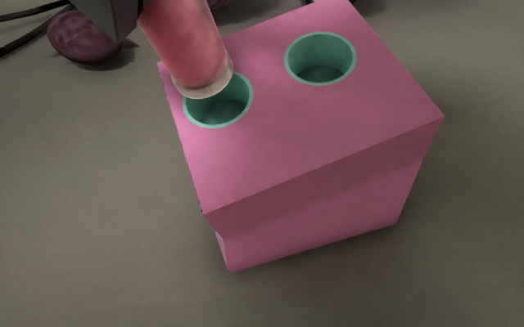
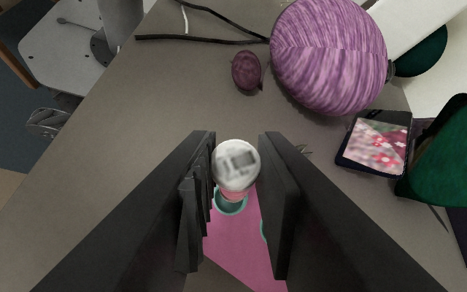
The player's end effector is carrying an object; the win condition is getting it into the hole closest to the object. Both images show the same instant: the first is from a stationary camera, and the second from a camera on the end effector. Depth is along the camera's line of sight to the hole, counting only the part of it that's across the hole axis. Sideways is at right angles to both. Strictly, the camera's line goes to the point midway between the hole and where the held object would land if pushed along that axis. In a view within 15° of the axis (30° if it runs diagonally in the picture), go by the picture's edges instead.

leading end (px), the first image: [204, 74]
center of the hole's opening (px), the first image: [217, 97]
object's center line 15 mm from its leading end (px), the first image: [187, 41]
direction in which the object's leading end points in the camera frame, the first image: [0.21, 0.45, 0.87]
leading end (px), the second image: [234, 186]
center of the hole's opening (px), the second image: [230, 195]
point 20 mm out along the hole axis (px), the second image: [231, 193]
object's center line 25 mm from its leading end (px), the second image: [234, 179]
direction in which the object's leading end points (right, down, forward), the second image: [-0.01, 0.37, 0.93]
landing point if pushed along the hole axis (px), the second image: [233, 187]
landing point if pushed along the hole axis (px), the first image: [209, 86]
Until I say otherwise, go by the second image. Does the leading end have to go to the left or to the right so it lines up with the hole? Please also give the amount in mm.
2.2 mm left
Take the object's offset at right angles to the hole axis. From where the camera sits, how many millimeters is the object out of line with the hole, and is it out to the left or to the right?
2.2 mm, to the right
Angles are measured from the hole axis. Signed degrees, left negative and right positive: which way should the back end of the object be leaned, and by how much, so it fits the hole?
+3.0°
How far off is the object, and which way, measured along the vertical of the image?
5.8 mm toward the top
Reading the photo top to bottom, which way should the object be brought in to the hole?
Toward the bottom
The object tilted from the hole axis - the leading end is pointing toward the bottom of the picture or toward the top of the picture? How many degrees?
2.0° down
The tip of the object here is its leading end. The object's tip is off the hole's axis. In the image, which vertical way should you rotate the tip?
Up
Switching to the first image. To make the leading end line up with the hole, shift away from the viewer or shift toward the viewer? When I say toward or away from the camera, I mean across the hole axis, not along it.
toward
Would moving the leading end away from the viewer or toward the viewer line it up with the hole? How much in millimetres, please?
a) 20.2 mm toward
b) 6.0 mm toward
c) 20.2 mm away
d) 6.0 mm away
b
